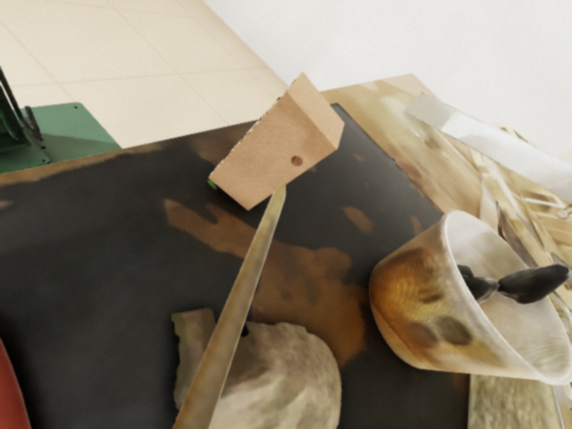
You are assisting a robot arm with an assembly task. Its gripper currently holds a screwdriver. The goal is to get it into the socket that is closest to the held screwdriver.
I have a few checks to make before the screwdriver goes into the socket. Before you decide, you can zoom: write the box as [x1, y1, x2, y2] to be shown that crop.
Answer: [240, 120, 370, 250]
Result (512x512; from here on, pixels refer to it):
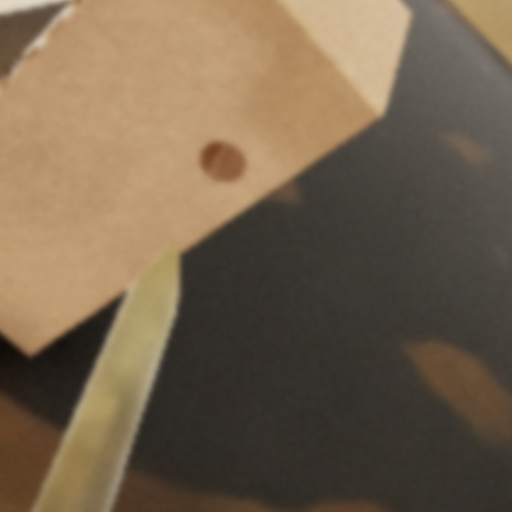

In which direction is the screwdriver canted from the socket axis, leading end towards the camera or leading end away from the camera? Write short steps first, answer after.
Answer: If it were straight, the screwdriver would be seen about 42° from end-on
It's seen about 29° from end-on
Its back end leans 42 - 29 = 13° towards the camera, so its leading end points away from the camera
Answer: away

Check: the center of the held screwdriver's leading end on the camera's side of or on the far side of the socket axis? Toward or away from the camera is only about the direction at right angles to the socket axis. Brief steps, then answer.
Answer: Leading end at [170, 251], socket at [222, 162]
Gap along the axis ≈ 30.2 mm
Pushed straight in, it lands at [230, 128]
Its miss has a component of 34.3 px towards the camera
Scale that way ≈ 5.62 px/mm
Offset = 34.3 / 5.62 = 6.1 mm
Answer: camera's side
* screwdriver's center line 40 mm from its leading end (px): [97, 453]
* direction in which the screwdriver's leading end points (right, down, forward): [0.16, -0.56, 0.81]
